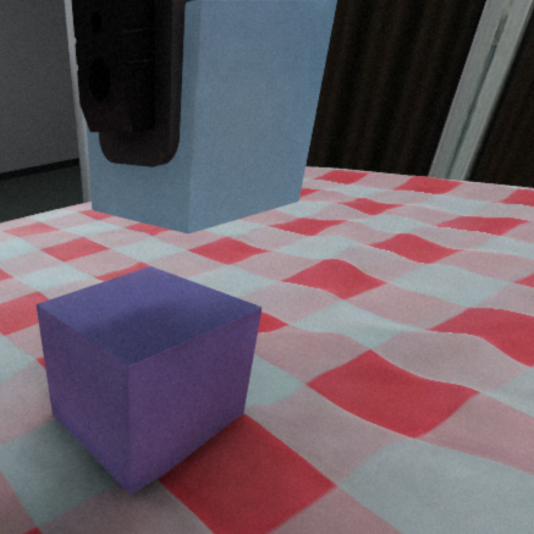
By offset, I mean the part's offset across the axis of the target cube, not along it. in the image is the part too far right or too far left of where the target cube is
too far right
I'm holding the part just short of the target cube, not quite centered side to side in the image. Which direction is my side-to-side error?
Rightward.
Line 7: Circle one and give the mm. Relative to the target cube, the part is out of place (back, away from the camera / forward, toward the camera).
Forward, toward the camera, 12.7 mm
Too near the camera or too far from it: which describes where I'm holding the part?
Too near the camera.
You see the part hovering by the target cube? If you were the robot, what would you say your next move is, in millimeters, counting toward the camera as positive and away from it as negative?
-12.7 mm
